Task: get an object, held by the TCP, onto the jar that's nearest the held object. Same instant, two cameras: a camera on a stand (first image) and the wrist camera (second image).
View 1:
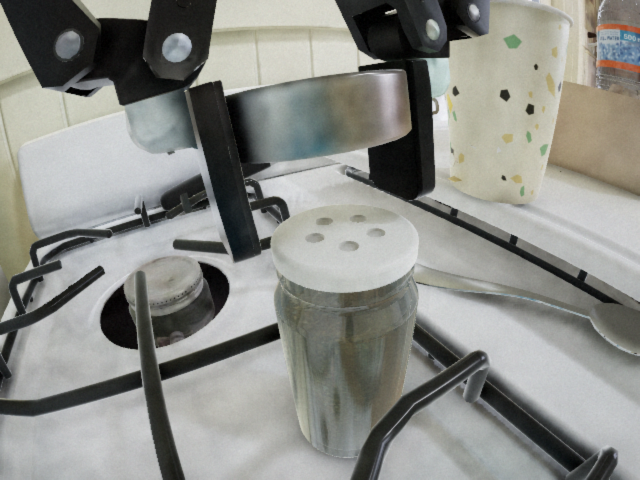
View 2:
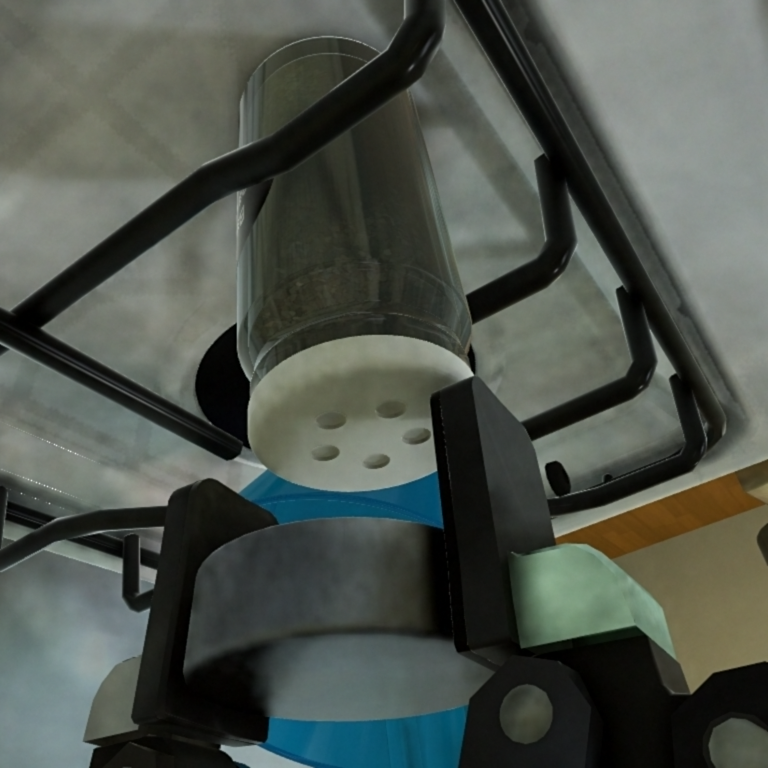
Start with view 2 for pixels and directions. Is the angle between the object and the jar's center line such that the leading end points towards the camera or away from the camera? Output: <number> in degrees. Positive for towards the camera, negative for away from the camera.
-0.4

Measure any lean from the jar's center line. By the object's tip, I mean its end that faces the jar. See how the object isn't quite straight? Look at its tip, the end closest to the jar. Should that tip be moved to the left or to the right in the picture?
Left

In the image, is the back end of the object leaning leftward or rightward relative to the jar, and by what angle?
Leftward, 5.4°

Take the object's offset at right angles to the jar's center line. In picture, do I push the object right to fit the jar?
Yes
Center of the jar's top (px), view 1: (344, 230)
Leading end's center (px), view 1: (318, 137)
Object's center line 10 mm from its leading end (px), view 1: (311, 96)
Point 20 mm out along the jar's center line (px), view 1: (341, 155)
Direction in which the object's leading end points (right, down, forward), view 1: [0.15, 0.88, 0.46]
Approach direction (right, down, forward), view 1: [0.06, 0.88, 0.47]
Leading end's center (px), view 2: (350, 583)
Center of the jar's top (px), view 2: (368, 437)
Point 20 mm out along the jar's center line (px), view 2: (382, 549)
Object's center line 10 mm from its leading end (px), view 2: (350, 654)
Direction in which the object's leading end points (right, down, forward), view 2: [-0.03, -0.79, 0.61]
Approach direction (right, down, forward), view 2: [-0.12, -0.79, 0.60]
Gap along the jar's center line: 24.6 mm
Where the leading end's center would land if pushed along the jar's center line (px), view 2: (336, 441)
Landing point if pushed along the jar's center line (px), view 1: (324, 230)

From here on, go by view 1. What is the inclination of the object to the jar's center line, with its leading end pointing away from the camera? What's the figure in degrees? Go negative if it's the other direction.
-0.7
